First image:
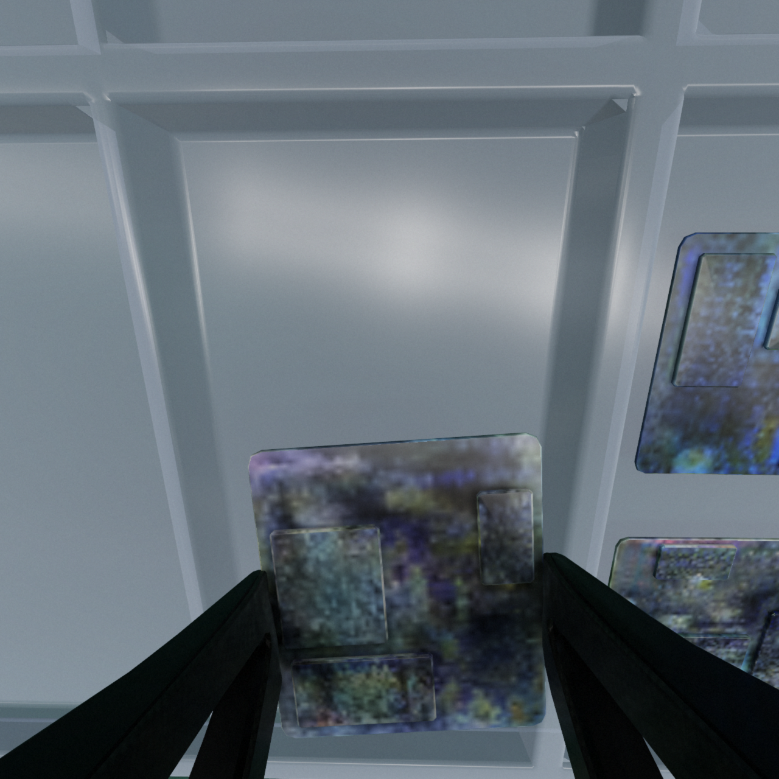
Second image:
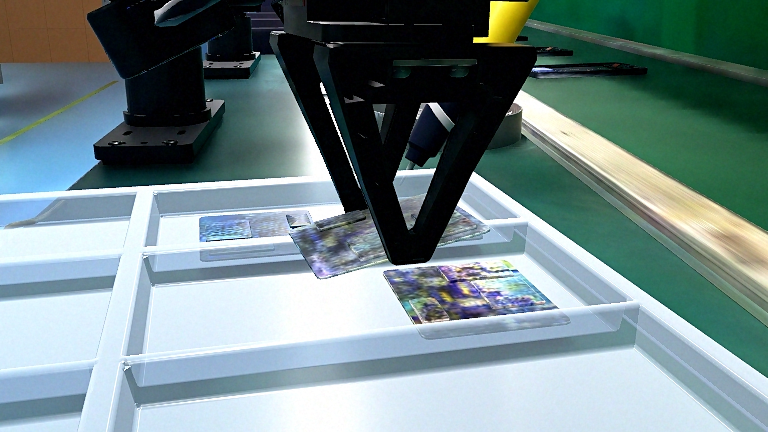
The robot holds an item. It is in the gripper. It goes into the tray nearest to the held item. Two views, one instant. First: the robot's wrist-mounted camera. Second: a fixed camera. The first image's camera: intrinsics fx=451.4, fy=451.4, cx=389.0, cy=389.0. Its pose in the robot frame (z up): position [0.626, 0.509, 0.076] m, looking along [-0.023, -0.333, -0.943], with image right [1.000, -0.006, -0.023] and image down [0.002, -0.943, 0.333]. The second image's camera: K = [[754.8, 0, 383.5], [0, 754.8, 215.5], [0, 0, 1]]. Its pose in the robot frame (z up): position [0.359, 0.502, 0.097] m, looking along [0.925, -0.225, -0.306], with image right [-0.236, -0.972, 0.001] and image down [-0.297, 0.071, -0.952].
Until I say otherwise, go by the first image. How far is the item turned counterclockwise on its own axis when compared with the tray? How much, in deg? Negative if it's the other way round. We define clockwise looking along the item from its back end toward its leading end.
4
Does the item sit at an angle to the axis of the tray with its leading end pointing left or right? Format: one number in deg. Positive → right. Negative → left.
0
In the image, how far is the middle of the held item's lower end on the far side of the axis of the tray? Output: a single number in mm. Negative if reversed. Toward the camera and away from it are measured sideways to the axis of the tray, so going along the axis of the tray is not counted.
7.3
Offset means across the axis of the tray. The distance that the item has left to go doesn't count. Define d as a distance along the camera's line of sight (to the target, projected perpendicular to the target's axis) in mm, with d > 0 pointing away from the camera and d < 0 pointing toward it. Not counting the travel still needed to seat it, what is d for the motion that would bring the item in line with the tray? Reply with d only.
-7.3
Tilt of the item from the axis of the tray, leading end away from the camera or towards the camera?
away
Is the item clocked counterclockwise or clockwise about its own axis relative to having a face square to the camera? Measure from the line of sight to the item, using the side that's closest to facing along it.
counterclockwise
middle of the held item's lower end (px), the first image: x=403, y=592
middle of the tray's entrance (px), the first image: x=376, y=520
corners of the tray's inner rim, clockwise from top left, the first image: x=107, y=97, x=638, y=90, x=534, y=768, x=230, y=761
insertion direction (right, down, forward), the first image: [0.02, -0.33, 0.94]
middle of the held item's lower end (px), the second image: x=383, y=232
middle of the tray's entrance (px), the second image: x=368, y=274
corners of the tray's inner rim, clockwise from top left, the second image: x=141, y=252, x=528, y=221, x=634, y=300, x=122, y=355
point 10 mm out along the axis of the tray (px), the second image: x=368, y=249
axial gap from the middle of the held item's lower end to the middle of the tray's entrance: 14.5 mm
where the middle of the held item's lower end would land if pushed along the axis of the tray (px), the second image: x=383, y=266
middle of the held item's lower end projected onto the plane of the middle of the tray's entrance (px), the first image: x=403, y=547
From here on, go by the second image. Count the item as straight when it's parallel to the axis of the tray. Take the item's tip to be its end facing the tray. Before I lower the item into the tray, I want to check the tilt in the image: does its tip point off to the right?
Yes
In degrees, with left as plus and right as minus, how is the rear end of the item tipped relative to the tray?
+10°
